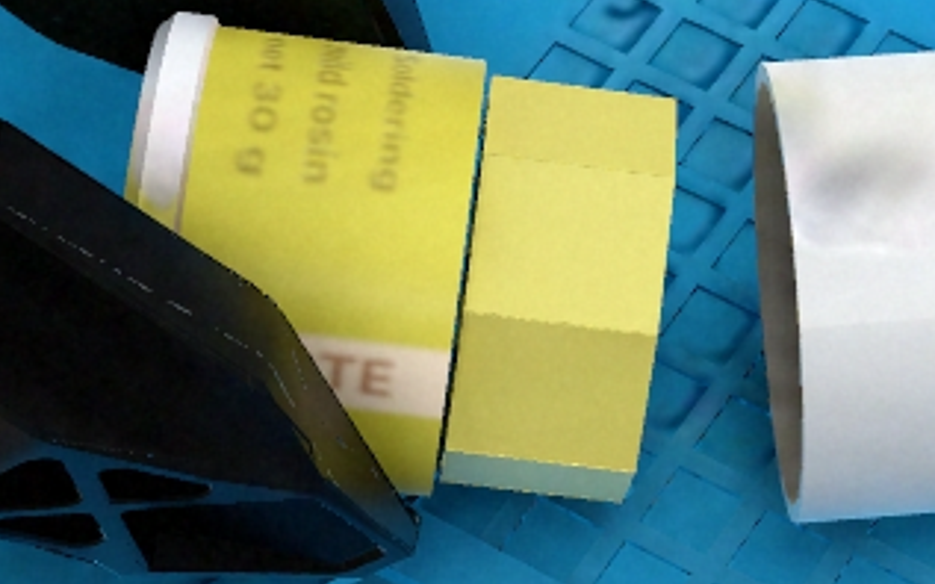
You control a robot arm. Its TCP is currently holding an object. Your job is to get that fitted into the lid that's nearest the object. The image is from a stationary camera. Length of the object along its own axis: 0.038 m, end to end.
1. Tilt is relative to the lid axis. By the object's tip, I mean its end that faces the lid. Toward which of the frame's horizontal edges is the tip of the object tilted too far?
Toward the bottom edge
